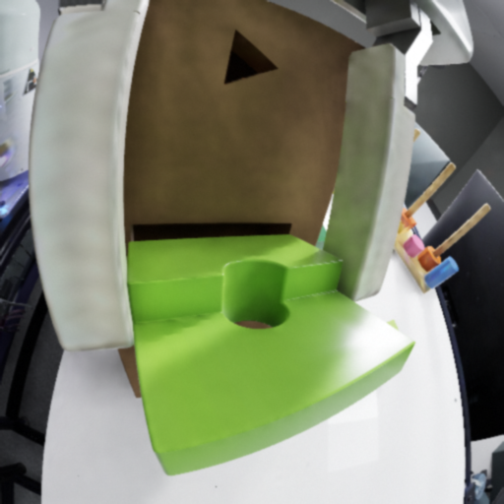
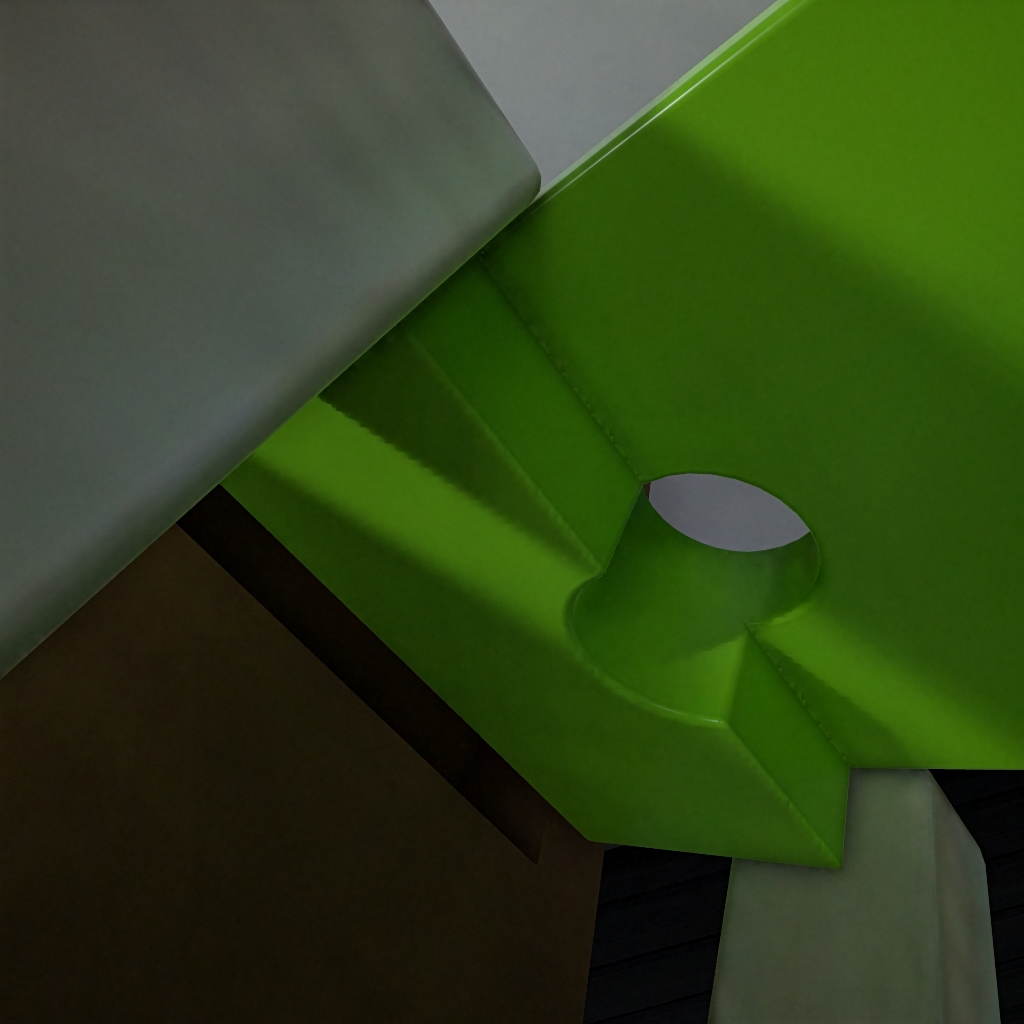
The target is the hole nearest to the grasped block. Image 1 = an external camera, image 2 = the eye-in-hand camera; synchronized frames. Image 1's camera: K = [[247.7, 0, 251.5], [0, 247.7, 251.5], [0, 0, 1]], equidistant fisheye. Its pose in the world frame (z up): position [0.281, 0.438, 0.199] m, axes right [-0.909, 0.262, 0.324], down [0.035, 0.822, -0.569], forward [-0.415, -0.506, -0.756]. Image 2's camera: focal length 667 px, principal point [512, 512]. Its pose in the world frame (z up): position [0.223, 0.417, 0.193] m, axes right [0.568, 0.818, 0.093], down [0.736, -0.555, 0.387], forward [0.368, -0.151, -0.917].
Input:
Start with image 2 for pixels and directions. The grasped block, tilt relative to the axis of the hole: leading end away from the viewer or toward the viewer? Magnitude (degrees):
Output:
away, 12°

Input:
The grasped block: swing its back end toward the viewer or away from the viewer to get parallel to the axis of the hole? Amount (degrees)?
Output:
away, 12°

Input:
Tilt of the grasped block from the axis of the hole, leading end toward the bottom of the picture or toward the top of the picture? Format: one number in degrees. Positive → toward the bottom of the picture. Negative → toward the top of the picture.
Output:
-5

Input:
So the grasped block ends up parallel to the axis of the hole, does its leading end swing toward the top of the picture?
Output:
no

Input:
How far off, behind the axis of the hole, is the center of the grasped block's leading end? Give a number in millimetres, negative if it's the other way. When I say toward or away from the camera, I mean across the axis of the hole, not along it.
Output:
+2

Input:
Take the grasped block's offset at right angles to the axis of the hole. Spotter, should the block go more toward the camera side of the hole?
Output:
Yes
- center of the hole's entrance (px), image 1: [215, 249]
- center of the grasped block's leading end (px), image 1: [216, 264]
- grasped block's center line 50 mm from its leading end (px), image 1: [301, 358]
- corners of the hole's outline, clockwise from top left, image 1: [130, 224], [292, 223], [279, 267], [134, 277]
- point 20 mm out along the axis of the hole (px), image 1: [231, 283]
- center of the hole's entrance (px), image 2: [408, 630]
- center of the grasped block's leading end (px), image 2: [467, 612]
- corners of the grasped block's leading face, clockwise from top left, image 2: [201, 470], [333, 354], [635, 701], [588, 843]
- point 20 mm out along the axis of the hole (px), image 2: [550, 577]
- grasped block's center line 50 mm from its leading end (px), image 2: [999, 492]
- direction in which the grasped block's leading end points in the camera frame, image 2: [-0.69, 0.25, 0.68]
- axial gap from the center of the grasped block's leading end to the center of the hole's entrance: 8 mm
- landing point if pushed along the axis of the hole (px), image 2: [419, 630]
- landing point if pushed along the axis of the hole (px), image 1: [211, 252]

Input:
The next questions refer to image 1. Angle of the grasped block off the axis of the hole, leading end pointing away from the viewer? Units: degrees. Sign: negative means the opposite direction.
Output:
+11

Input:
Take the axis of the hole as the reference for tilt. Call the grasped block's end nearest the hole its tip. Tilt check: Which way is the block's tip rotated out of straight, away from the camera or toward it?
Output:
The tip is rotated 11° away from the camera.
